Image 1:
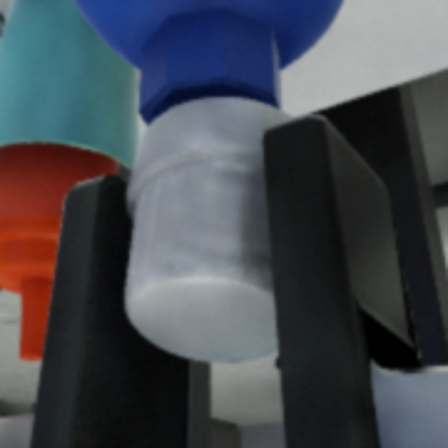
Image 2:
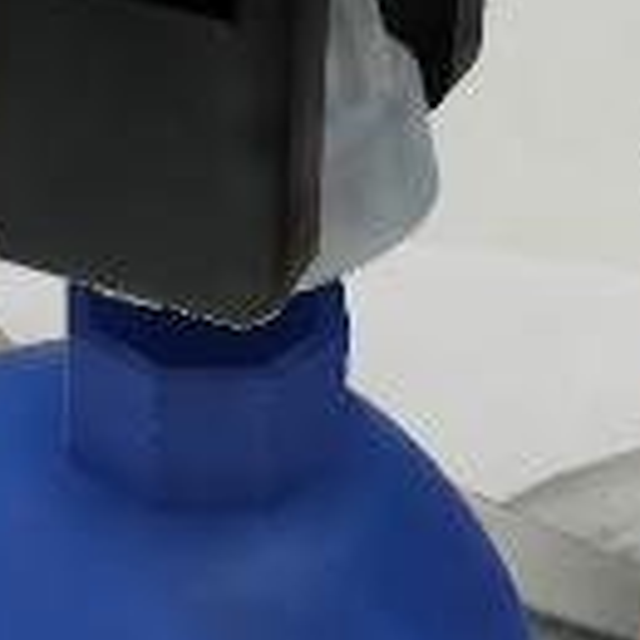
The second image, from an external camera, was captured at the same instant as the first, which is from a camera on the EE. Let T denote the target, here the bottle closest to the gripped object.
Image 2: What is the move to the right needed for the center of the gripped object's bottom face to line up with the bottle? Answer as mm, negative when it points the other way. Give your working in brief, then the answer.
Leading end at [256, 219], bottle at [208, 295]
Gap along the axis ≈ 6.2 mm
Pushed straight on, it lands at [252, 296]
Its miss has a component of 43.4 px to the right
Scale that way ≈ 15.23 px/mm
Offset = 43.4 / 15.23 = 2.8 mm
So: -2.8
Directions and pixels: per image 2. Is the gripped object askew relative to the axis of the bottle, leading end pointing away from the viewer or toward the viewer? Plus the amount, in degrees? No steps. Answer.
8° toward
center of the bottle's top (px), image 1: [212, 118]
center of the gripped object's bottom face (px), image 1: [230, 165]
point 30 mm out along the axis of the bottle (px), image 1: [214, 345]
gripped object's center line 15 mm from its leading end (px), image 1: [217, 258]
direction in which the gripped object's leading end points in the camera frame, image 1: [0.14, -0.68, 0.72]
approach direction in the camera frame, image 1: [0.01, -0.86, 0.52]
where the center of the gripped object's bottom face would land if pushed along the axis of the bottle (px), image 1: [229, 124]
